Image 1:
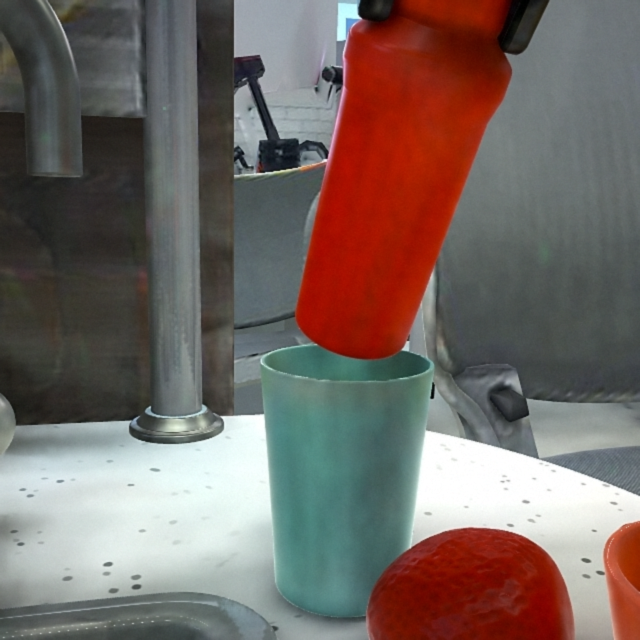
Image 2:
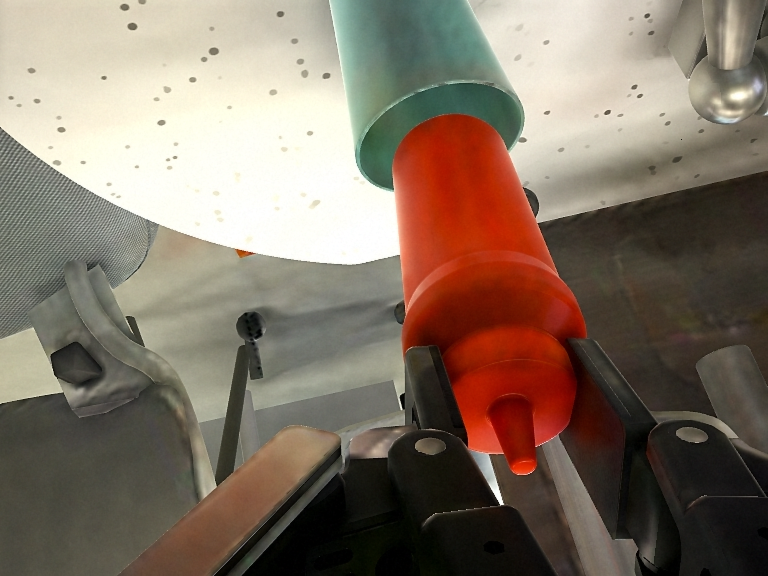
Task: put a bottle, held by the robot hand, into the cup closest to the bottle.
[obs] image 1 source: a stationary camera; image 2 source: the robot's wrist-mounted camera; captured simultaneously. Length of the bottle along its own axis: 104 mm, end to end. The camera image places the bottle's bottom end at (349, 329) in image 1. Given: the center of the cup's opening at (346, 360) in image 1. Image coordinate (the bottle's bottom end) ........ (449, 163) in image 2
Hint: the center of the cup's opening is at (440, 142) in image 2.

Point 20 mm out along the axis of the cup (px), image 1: (348, 288)
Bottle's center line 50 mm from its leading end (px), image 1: (400, 154)
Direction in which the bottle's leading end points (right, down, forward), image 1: [-0.22, 0.84, 0.49]
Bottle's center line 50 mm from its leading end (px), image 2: (477, 278)
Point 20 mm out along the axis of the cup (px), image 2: (459, 200)
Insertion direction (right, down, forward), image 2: [-0.22, -0.85, 0.47]
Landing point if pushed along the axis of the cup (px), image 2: (440, 137)
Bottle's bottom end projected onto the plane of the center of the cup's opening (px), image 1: (348, 362)
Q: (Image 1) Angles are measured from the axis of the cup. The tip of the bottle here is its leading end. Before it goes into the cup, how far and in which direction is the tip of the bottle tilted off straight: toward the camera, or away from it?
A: 20.3° away from the camera
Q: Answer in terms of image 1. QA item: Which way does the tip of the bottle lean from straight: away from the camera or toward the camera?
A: The tip leans 20.3° away from the camera.
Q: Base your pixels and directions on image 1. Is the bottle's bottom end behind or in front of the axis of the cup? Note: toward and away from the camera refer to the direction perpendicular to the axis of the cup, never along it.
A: In front
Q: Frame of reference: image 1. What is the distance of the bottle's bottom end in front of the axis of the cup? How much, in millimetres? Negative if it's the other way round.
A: +2.1
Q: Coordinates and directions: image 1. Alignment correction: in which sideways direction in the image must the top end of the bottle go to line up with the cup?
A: Left
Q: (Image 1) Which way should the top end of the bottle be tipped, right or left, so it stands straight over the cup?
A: It should be tipped left.
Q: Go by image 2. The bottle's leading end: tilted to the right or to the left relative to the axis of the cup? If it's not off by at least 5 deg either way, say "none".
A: none
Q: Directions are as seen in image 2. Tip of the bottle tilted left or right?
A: Right
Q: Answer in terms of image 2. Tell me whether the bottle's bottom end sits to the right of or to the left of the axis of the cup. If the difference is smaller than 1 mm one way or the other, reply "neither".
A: neither
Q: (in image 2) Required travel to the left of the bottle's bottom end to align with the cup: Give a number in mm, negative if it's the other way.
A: +0.4
